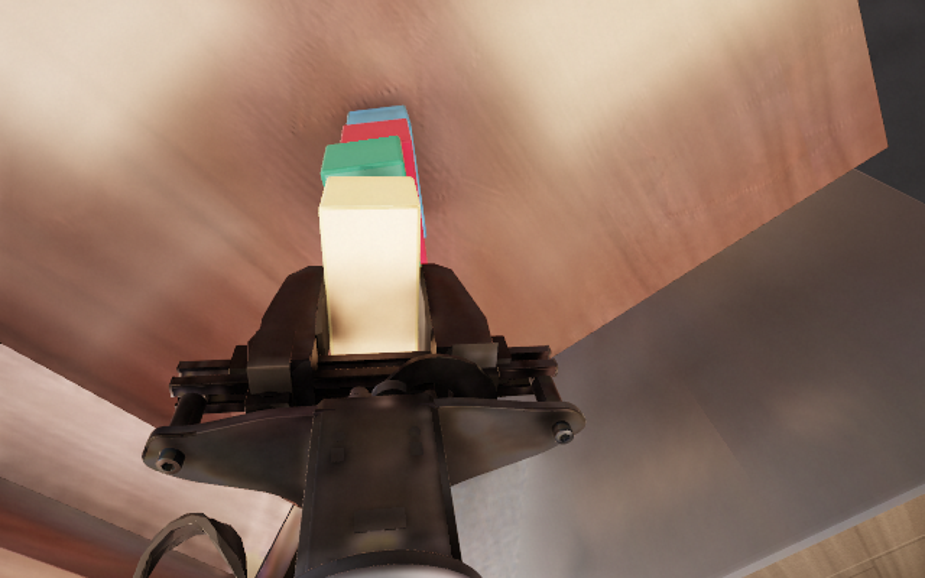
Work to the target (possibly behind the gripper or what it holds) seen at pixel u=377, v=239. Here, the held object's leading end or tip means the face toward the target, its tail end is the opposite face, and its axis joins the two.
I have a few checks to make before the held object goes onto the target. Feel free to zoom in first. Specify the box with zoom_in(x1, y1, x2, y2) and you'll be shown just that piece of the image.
zoom_in(210, 50, 520, 360)
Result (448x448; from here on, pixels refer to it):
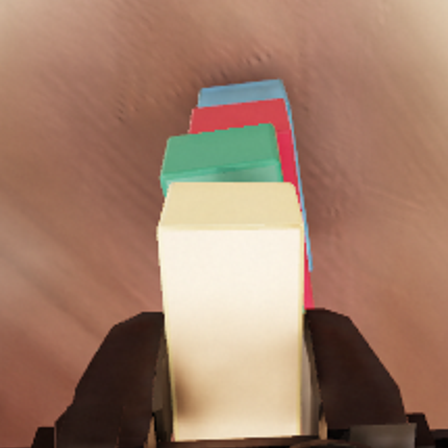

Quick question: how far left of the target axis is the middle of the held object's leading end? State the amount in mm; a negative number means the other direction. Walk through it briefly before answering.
Leading end at [235, 302], target at [241, 274]
Gap along the axis ≈ 15.3 mm
Pushed straight on, it lands at [235, 272]
Its miss has a component of 6.6 px left
Scale that way ≈ 3.83 px/mm
Offset = 6.6 / 3.83 = 1.7 mm
Answer: 1.7

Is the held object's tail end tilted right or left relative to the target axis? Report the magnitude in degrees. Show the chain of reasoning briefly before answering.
Leading end at [235, 302]
20 mm back along its center line: [237, 341]
If it were straight, that would be at [236, 348]
The difference has a component of 0.6 px right
At about 4.49 px/mm, that's 0.6 / 4.49 = 0.1 mm
Its tail end leans asin(0.1 / 20) = 0° that way
Answer: 0°

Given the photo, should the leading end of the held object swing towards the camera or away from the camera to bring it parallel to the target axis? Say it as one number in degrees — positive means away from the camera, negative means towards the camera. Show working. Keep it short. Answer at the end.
If it were straight, the held object would be seen about 31° from end-on
It's seen about 25° from end-on
Its tail end leans 31 - 25 = 6° towards the camera, so its leading end points away from the camera
Answer: -6

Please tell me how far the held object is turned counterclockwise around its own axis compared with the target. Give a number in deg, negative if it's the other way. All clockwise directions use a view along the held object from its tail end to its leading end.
-9

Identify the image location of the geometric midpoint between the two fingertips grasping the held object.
[236, 349]

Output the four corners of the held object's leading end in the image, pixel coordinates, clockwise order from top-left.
[168, 181], [294, 182], [291, 404], [184, 408]

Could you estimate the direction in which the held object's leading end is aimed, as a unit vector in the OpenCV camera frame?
[-0.16, -0.48, 0.86]

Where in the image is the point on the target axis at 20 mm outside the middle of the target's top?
[243, 314]

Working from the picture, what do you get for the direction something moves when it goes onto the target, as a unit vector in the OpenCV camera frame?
[-0.15, -0.56, 0.81]

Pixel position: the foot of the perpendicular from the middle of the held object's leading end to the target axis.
[242, 304]
